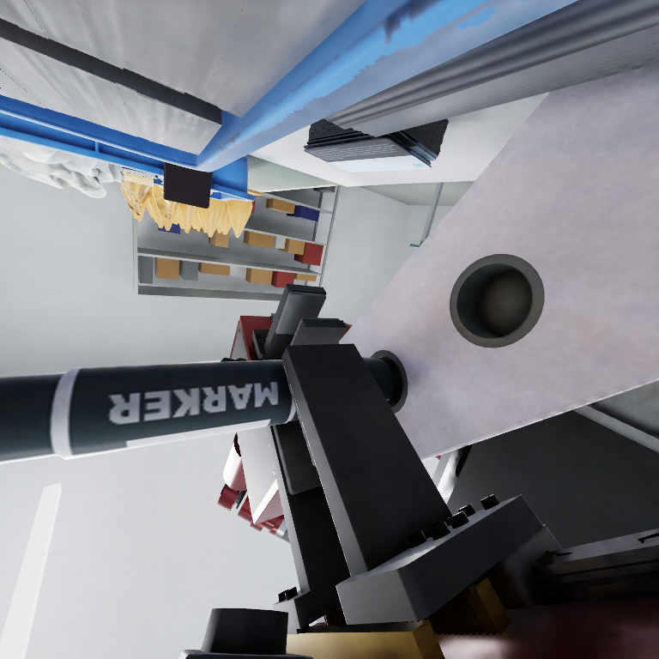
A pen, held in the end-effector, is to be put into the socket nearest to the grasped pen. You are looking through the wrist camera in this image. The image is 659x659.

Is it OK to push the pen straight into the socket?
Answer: Not yet. Move the pen 2 mm closer to the camera. Then slide it straight in.
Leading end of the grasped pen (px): (377, 381)
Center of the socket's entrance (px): (384, 381)
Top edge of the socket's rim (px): (380, 356)
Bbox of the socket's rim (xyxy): [368, 356, 402, 407]
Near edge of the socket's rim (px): (402, 379)
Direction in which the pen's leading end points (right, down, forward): [0.86, 0.02, 0.52]
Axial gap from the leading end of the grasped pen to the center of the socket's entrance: 2 mm
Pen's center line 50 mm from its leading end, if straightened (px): (273, 391)
